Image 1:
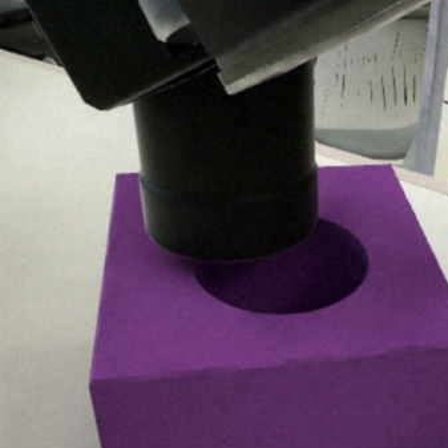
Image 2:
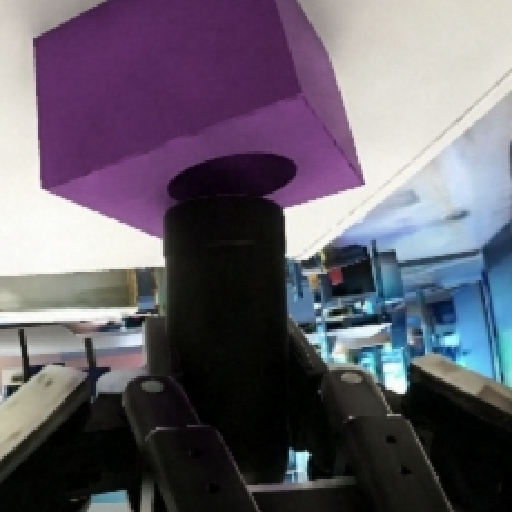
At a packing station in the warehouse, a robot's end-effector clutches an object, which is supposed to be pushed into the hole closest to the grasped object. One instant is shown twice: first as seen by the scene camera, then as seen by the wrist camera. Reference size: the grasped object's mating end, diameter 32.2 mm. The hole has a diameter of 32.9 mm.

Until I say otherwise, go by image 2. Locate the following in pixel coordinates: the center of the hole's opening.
(232, 181)
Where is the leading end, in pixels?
(223, 209)
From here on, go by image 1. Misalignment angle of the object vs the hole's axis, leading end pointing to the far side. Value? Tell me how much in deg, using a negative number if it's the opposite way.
-7
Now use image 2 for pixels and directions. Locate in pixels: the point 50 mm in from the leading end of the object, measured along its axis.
(227, 404)
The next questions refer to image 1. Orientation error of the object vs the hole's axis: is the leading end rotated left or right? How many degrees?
Right, 2 deg
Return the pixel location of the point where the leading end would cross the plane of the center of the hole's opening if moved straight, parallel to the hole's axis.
(235, 241)
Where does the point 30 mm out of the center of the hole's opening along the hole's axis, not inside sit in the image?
(282, 112)
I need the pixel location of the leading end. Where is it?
(234, 227)
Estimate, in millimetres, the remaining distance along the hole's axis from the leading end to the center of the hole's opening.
3.2 mm
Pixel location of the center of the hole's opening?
(282, 258)
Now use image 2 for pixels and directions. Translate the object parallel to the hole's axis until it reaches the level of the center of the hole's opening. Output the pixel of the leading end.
(221, 198)
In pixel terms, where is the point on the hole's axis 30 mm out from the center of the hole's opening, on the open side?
(251, 300)
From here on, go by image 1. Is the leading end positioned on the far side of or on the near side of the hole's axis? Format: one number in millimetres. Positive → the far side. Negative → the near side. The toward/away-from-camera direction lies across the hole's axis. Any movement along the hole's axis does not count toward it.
6.3
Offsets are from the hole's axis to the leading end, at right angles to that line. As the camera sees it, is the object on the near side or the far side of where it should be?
the far side
